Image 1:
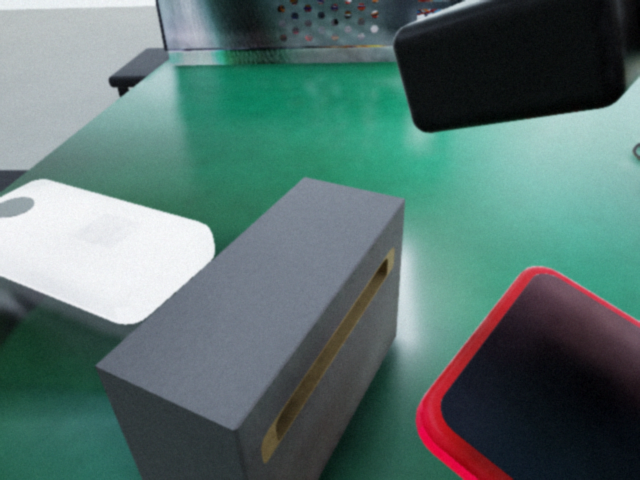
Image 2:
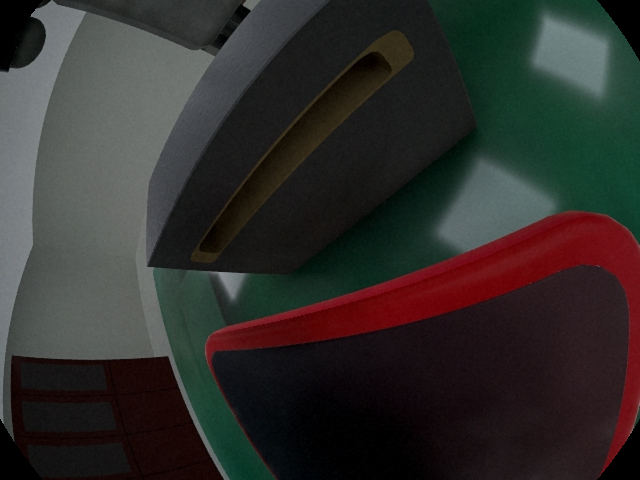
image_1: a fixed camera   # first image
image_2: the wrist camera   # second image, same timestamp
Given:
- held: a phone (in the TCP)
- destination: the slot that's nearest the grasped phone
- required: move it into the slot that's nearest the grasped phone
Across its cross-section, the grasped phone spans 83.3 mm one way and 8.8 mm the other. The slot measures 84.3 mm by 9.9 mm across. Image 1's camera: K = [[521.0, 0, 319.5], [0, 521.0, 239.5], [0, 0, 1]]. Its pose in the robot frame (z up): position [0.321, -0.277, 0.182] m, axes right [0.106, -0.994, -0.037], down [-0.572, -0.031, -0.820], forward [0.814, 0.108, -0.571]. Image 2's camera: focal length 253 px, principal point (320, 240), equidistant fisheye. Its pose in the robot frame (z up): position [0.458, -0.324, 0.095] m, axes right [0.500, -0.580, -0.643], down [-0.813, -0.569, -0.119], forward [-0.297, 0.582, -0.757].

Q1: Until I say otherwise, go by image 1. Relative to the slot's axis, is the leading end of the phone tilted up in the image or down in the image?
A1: up
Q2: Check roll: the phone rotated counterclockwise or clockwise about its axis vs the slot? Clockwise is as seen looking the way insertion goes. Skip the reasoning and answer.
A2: counterclockwise
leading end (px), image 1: (476, 329)
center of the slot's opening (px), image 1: (341, 334)
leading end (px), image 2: (320, 304)
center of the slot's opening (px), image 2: (271, 172)
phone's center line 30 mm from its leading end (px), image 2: (383, 450)
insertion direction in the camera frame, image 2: [-0.36, -0.83, 0.43]
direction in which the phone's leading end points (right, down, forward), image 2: [-0.37, -0.92, 0.12]
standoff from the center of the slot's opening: 41.4 mm
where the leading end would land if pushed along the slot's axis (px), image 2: (256, 132)
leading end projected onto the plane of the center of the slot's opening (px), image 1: (352, 292)
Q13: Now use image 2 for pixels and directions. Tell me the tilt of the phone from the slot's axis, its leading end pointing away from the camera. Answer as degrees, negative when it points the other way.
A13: -19
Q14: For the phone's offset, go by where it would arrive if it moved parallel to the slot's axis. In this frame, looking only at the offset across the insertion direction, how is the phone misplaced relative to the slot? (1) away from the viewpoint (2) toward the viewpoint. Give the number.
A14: 2
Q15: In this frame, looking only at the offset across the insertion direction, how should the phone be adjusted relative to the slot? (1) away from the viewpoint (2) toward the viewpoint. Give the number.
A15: 1
